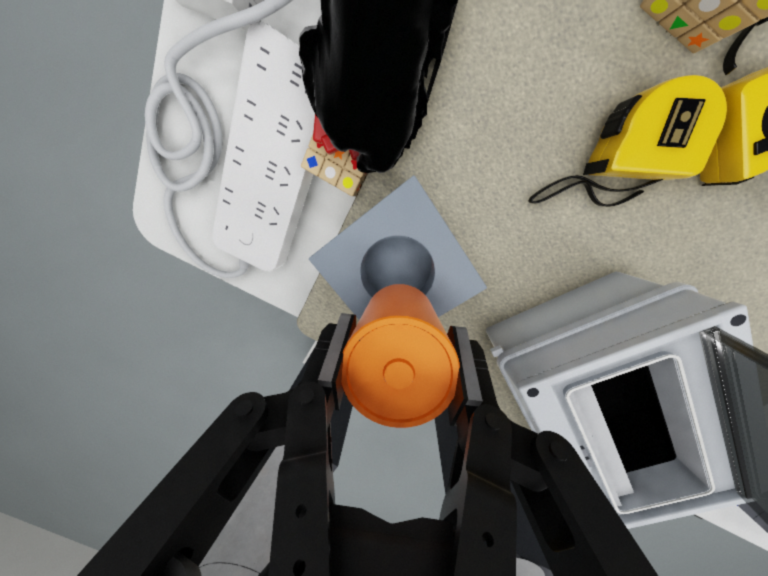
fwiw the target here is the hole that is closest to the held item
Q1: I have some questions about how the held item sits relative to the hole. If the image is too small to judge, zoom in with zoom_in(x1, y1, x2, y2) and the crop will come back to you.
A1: zoom_in(210, 160, 560, 510)
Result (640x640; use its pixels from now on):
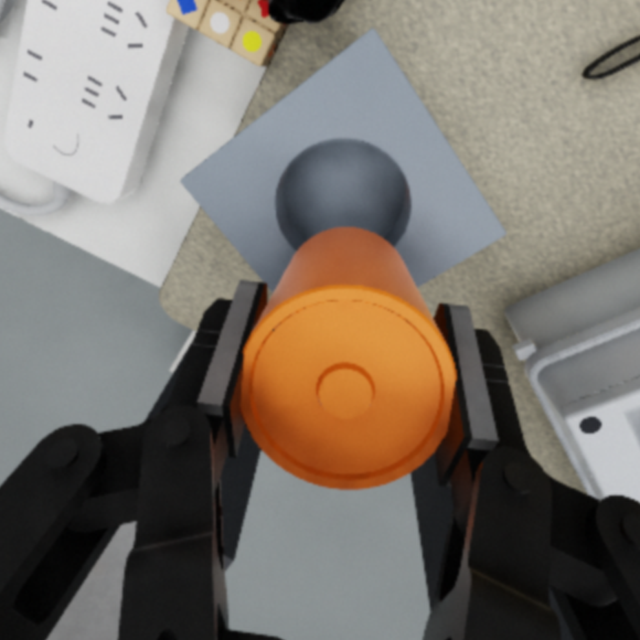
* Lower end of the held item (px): (346,287)
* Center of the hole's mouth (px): (342,207)
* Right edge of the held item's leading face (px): (408,290)
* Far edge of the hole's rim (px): (339,269)
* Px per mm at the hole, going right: 2.6
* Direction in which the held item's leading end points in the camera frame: [0.06, -0.17, 0.98]
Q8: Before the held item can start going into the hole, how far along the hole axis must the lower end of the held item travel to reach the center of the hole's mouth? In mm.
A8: Hard to tell at this size: roughly 0 to 12 mm. A closer look would help.
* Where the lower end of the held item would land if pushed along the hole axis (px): (346,278)
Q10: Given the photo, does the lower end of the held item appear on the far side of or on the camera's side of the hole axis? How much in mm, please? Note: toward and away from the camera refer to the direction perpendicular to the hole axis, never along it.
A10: 30.1 mm to the far side
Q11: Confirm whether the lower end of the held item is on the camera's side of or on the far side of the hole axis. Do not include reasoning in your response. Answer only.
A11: Far side
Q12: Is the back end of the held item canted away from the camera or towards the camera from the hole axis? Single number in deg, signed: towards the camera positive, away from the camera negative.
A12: 10
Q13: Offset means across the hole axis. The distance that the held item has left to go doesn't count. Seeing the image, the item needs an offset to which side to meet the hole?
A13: The left
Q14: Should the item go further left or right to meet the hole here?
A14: left
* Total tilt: 10°
